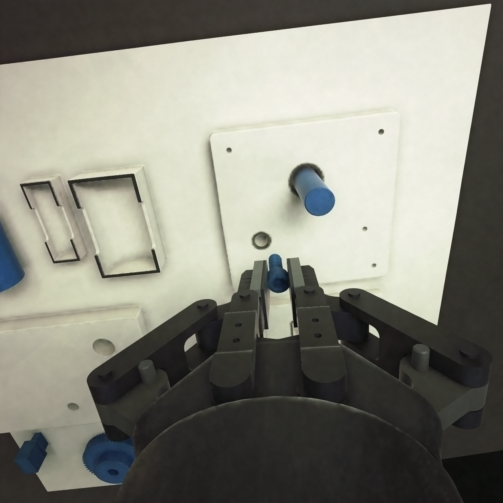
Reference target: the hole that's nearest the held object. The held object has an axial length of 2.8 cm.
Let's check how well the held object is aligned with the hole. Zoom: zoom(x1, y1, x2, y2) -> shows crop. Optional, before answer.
zoom(220, 200, 320, 300)
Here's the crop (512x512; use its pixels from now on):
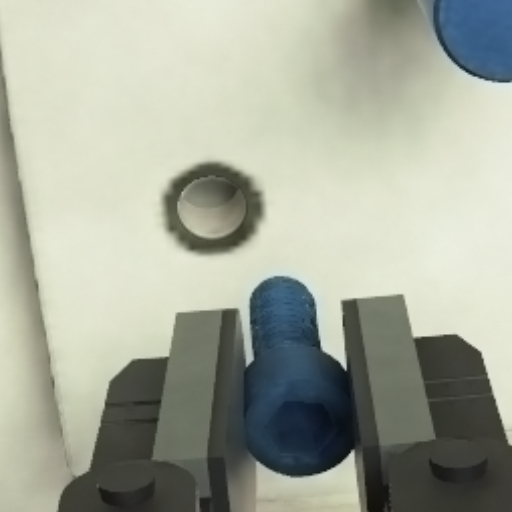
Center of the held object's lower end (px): (281, 304)
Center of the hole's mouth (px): (212, 209)
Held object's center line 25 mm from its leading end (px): (299, 415)
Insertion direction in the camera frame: [-0.04, -0.45, 0.89]
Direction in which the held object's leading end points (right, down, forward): [-0.01, -0.45, 0.89]
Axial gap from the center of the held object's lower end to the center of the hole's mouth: 23 mm
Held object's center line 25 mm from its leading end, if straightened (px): (304, 415)
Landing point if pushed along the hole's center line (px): (264, 220)

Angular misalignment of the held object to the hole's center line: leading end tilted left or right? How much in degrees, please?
Right, 1°

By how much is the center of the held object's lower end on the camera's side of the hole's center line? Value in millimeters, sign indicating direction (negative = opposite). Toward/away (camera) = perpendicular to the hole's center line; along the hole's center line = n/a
-3

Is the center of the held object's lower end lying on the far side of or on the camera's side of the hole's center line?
Far side
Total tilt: 1°
